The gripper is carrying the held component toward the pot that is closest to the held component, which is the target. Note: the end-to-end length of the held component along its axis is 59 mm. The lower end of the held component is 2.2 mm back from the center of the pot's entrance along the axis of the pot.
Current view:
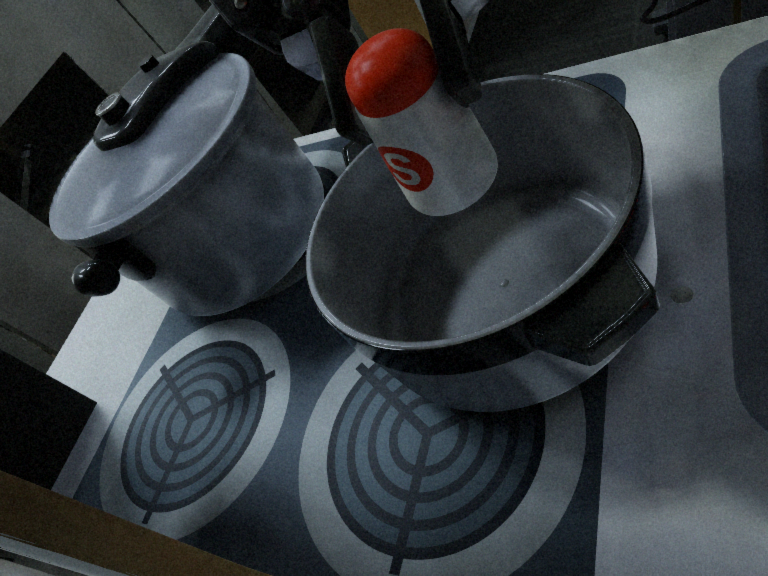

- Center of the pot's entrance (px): [453, 195]
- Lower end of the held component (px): [452, 179]
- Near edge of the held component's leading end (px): [470, 209]
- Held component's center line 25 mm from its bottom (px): [423, 130]
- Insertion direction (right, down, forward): [0.47, 0.56, 0.68]
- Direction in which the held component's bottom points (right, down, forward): [0.46, 0.51, 0.73]
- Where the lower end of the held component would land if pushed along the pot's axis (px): [455, 183]
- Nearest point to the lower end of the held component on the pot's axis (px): [450, 190]
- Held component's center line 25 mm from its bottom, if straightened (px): [422, 126]
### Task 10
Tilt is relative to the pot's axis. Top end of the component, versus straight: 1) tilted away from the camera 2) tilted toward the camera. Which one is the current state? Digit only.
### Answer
2
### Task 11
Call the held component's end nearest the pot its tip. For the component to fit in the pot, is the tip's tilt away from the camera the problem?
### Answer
Yes
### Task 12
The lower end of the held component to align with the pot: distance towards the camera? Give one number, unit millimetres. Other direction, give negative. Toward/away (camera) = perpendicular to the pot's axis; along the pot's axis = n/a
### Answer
+4.9
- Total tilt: 4 deg
